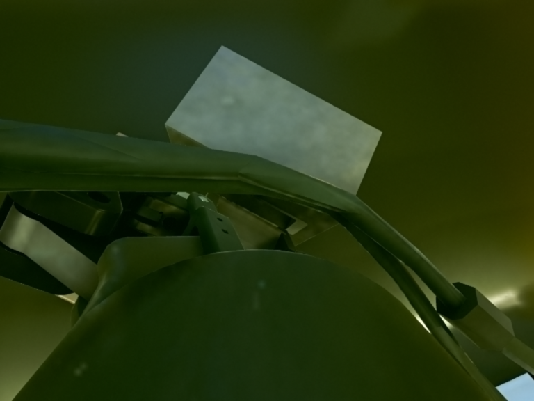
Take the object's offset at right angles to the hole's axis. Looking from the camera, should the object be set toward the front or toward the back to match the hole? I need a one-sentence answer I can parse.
It should be set toward the back.
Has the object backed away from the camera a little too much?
No
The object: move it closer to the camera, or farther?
Farther
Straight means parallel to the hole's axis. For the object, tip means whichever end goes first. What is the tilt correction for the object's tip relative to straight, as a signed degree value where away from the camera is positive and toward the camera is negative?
-4°
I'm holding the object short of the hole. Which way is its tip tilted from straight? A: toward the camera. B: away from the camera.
B
